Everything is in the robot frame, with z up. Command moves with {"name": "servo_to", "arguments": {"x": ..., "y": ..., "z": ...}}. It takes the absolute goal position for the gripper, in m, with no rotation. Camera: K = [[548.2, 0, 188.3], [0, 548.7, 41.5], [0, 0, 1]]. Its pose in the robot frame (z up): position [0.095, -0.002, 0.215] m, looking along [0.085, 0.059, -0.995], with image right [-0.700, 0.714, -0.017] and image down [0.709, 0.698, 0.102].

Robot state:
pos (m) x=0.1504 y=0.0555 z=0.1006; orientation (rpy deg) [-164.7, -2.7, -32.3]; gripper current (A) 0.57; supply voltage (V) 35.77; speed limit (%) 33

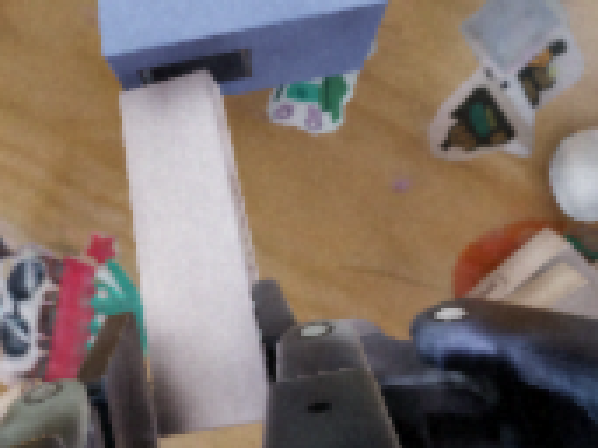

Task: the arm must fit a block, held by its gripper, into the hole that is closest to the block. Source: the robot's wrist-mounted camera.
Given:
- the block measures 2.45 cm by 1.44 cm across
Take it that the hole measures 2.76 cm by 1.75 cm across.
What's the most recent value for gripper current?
0.57 A

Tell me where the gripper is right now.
x=0.1504 y=0.0555 z=0.1006
